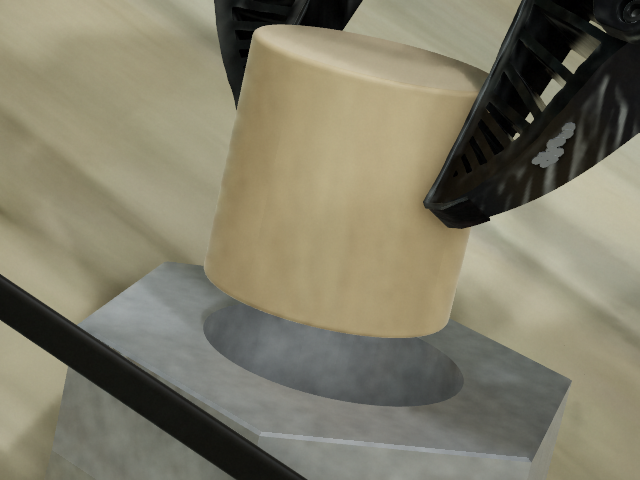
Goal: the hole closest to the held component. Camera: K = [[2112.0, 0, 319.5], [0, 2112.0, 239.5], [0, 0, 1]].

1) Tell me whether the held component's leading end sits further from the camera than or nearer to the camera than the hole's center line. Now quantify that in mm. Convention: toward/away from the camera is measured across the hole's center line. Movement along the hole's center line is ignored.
3.7 mm further
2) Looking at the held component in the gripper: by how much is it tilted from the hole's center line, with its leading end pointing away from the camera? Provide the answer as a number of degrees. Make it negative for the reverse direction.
-2
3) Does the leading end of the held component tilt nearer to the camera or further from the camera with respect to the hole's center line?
Nearer
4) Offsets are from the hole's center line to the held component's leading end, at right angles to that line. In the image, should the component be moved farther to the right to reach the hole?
Yes
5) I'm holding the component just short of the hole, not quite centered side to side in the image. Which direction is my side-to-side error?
Leftward.
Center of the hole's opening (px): (333, 351)
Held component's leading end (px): (325, 294)
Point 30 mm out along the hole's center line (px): (361, 230)
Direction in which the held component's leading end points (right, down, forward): [-0.21, 0.95, 0.24]
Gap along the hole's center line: 11.9 mm
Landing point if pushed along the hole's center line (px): (314, 342)
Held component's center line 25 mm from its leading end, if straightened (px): (348, 192)
